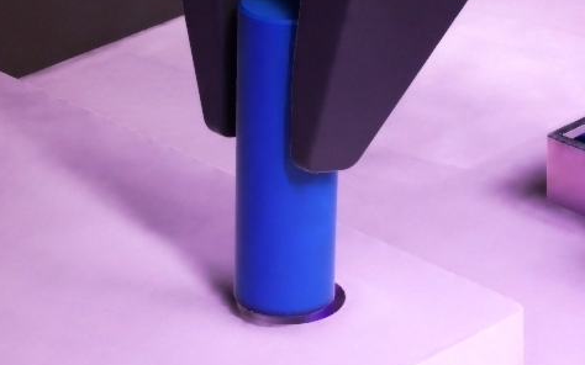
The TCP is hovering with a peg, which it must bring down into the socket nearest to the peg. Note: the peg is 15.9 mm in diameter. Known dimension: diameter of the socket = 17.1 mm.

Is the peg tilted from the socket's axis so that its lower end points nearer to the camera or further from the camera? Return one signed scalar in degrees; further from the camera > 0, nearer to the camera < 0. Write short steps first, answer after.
If it were straight, the peg would be seen about 62° from end-on
It's seen about 64° from end-on
Its rear end leans 64 - 62 = 2° further from the camera, so its lower end points nearer to the camera
So: -2
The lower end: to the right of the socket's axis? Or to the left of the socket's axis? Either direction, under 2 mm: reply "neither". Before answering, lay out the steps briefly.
Lower end at (284, 297), socket at (290, 297)
Gap along the axis ≈ 1.8 mm
Pushed straight in, it lands at (284, 307)
Its miss has a component of 6.5 px to the left
Scale that way ≈ 6.32 px/mm
Offset = 6.5 / 6.32 = 1.0 mm
So: neither
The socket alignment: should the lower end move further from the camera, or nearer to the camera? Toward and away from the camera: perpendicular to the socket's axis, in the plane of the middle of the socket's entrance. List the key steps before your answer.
Lower end at (284, 297), socket at (290, 297)
Gap along the axis ≈ 1.8 mm
Pushed straight in, it lands at (284, 307)
Its miss has a component of 9.6 px nearer to the camera
Scale that way ≈ 3.01 px/mm
Offset = 9.6 / 3.01 = 3.2 mm
So: Further
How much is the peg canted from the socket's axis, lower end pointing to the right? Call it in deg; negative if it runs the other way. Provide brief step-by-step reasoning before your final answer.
Lower end at (284, 297)
30 mm back along its center line: (287, 121)
If it were straight, that would be at (277, 125)
The difference has a component of 10.4 px to the right
At about 6.52 px/mm, that's 10.4 / 6.52 = 1.6 mm
Its rear end leans asin(1.6 / 30) = 3° that way, so its lower end points to the left
So: -3
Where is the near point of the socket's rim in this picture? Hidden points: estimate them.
(291, 323)
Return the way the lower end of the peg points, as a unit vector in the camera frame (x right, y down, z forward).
[-0.03, 0.91, 0.40]
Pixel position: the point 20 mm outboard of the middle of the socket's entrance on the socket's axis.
(286, 184)
